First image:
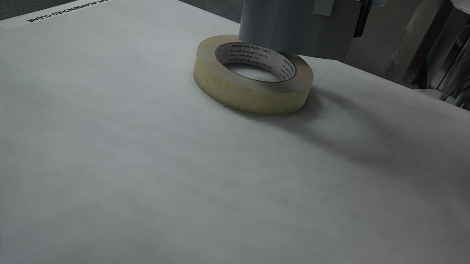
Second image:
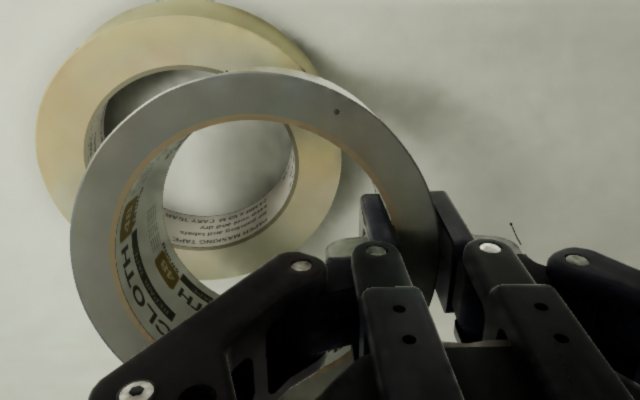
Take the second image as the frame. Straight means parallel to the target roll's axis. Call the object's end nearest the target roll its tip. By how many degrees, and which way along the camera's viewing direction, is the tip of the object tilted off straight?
17° away from the camera
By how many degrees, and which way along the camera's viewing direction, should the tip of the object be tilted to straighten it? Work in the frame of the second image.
17° toward the camera
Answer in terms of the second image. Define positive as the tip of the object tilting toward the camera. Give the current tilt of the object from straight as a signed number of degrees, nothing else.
-17
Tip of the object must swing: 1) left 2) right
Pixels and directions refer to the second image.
1
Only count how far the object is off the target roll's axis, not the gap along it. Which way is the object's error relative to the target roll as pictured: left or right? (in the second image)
Right
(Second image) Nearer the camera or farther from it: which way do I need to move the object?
Nearer the camera.
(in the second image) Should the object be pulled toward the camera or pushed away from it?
pulled
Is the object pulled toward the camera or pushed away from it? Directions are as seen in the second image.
pushed
